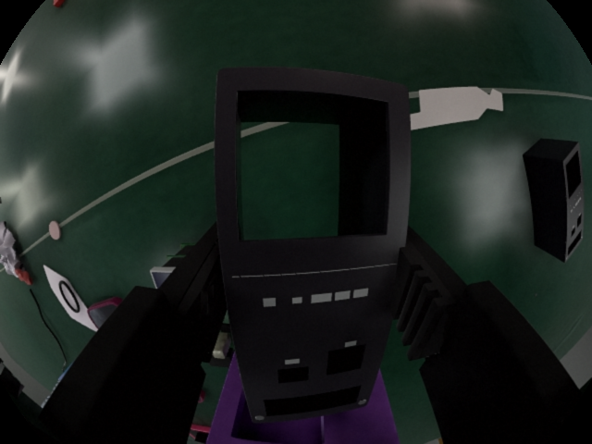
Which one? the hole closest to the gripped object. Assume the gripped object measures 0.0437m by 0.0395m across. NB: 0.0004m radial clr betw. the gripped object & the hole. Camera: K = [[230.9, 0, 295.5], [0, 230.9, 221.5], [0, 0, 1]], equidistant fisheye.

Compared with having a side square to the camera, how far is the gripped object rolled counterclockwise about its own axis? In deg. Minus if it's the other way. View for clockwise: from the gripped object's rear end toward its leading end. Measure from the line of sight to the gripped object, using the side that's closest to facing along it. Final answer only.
10

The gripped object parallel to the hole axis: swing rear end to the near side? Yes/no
yes

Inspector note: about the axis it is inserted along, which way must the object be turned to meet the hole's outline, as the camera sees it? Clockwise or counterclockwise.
clockwise

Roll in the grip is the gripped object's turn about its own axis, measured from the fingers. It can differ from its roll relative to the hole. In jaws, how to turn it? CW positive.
+10°

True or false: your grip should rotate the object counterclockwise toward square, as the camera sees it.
False

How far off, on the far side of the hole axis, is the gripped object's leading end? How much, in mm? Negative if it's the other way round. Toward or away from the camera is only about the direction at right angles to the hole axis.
-0.8

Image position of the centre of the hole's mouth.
(280,403)

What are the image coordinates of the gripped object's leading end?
(301,374)

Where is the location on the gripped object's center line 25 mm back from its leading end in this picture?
(301,328)

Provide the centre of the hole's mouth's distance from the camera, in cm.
12.3 cm

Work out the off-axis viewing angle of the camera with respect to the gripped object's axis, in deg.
40

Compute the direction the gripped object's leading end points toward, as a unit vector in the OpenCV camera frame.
[0.00, 0.98, 0.21]

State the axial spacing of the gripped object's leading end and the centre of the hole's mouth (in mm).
27.1

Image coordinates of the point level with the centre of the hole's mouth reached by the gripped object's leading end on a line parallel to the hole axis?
(299,404)

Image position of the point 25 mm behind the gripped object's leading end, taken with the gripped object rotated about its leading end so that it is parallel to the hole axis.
(302,333)
